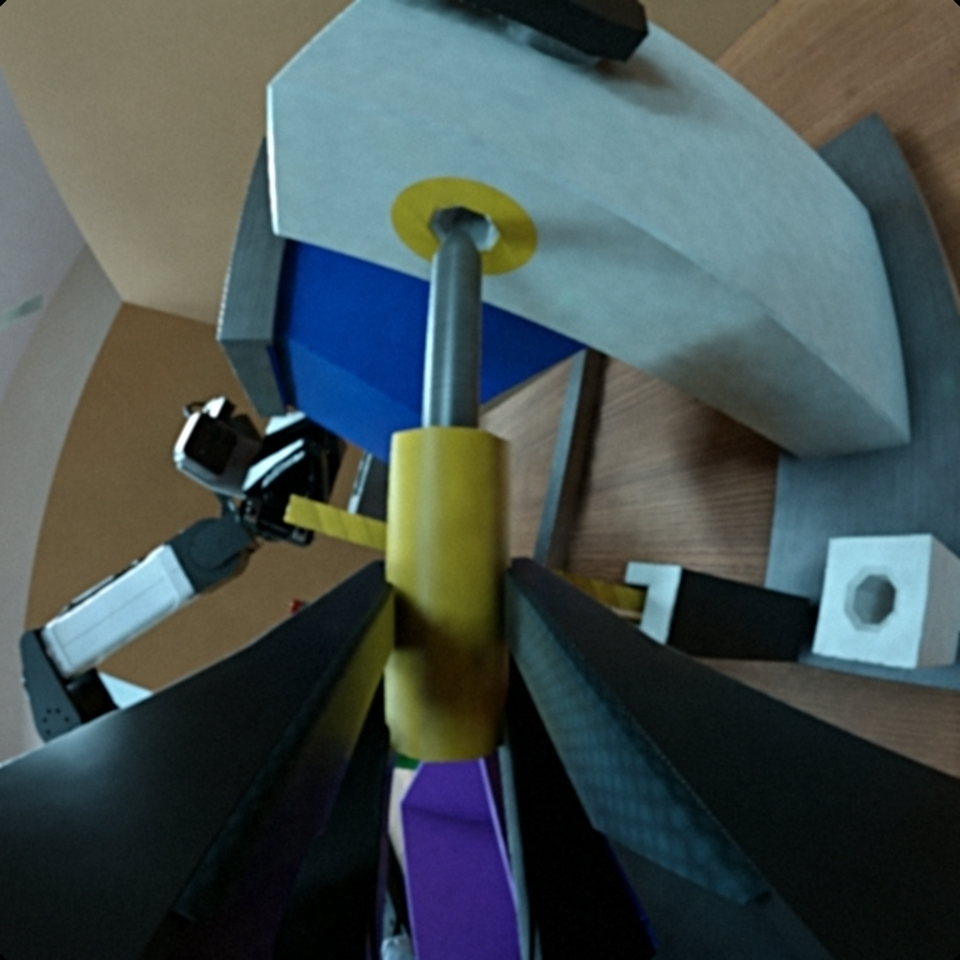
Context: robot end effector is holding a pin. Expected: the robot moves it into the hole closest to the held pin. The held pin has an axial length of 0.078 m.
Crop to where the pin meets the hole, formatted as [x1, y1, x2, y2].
[300, 200, 540, 440]
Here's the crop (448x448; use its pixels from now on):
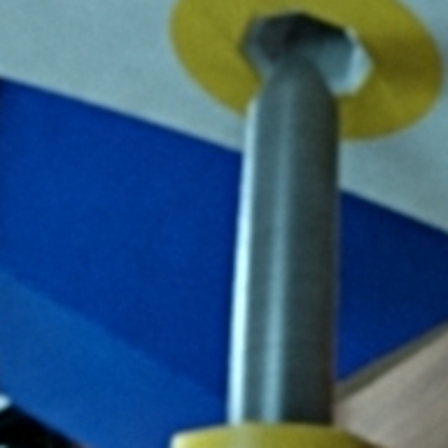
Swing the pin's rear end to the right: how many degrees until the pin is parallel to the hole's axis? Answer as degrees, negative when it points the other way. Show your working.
Leading end at (297,69)
30 mm back along its center line: (283,375)
If it were straight, that would be at (203,364)
The difference has a component of 79.3 px to the right
At about 12.99 px/mm, that's 79.3 / 12.99 = 6.1 mm
Its rear end leans asin(6.1 / 30) = 12° that way, so its leading end points to the left
So: -12
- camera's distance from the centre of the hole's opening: 8.3 cm
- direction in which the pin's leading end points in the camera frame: [0.02, -0.98, 0.17]
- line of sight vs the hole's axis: 50°
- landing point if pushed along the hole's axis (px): (302,56)
